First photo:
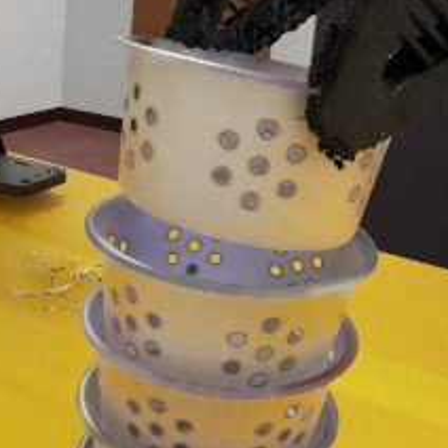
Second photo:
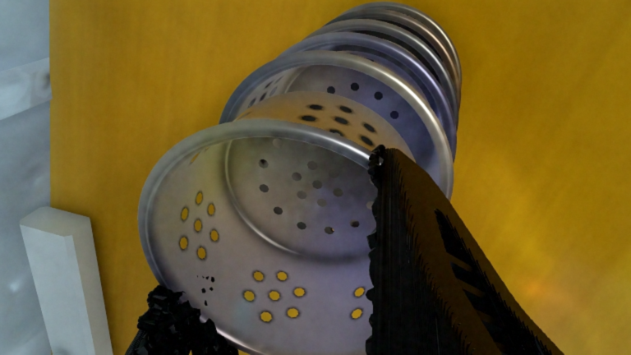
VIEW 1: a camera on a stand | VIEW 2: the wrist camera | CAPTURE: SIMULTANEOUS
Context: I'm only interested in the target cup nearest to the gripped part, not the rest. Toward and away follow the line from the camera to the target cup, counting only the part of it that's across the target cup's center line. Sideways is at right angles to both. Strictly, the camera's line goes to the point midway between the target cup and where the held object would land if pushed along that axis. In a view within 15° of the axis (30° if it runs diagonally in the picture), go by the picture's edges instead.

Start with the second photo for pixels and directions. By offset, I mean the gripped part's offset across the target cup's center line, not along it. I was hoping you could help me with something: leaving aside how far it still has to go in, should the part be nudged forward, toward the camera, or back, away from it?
forward

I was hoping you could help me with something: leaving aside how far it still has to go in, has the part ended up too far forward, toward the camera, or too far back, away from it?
back

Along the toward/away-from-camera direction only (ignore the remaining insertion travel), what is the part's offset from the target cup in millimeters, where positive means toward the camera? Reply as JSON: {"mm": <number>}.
{"mm": -0.6}

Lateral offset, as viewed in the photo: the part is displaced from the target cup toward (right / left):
Left

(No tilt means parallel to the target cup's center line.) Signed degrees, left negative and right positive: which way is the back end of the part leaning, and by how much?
+6°

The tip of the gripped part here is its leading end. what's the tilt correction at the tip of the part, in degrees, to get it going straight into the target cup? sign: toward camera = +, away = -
-3°

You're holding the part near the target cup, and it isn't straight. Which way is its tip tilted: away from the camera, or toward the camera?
toward

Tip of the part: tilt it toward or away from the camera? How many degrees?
Away, 3°
